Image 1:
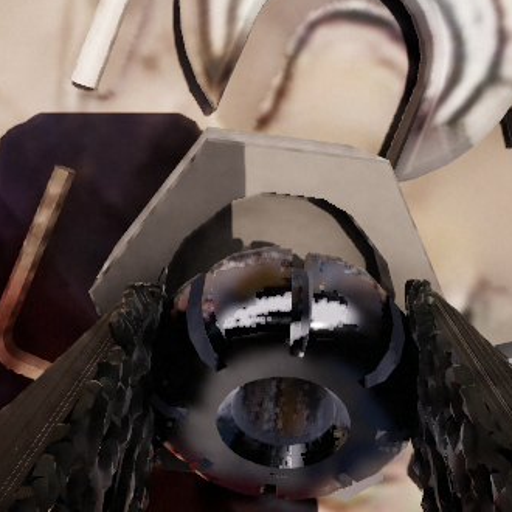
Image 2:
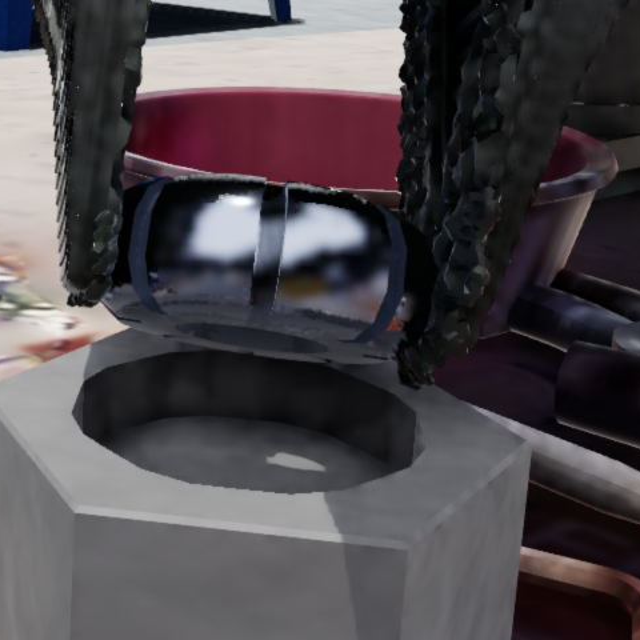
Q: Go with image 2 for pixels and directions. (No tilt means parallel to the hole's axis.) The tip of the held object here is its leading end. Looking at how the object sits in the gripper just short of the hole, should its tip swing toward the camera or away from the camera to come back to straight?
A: Its tip should swing 27° away from the camera.
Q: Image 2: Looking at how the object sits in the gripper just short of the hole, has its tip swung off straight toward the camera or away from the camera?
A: Its tip has swung 27° toward the camera.
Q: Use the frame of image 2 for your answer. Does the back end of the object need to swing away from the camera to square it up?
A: No
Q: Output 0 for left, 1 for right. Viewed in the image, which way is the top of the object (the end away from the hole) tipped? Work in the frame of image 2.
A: 1
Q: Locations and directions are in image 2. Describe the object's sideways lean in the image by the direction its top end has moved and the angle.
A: Right, 3°
